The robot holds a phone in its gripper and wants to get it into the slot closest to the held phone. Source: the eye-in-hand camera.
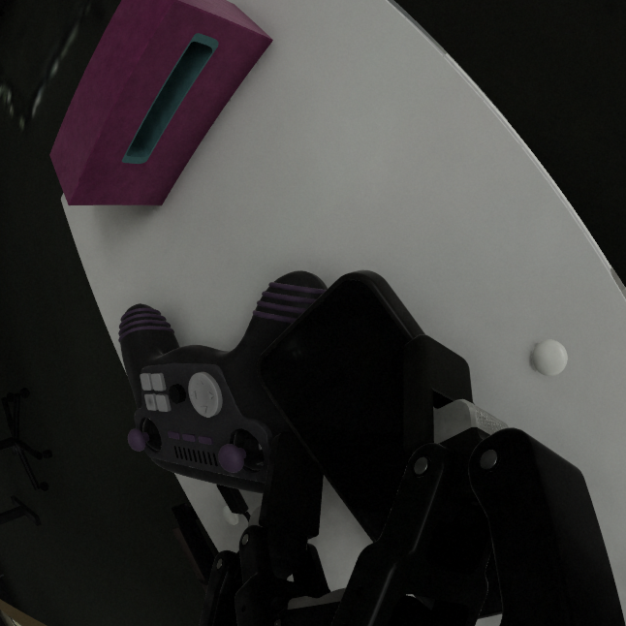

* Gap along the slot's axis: 136 mm
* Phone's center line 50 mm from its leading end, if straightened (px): [382, 434]
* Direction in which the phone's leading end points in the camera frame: [-0.57, -0.81, 0.11]
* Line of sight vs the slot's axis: 42°
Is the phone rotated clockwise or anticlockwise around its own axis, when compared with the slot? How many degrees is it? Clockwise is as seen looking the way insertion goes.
Anticlockwise, 4°
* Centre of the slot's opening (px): [167, 102]
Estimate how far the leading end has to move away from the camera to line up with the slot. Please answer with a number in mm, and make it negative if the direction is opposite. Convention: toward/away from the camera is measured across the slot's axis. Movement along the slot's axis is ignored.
8
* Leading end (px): [302, 316]
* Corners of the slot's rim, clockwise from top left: [192, 40], [215, 48], [147, 158], [125, 156]
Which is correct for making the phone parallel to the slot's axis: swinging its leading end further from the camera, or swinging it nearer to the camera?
Further
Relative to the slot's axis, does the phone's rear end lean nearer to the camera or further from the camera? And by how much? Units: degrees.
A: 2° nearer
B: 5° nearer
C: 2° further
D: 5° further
D
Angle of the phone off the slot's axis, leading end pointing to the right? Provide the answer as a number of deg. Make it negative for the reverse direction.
-1
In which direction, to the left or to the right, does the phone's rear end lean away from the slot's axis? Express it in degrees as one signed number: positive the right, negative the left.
1
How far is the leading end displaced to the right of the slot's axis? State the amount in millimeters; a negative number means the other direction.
-3
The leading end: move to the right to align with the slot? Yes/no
Yes
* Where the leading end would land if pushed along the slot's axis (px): [156, 96]
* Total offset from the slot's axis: 8 mm
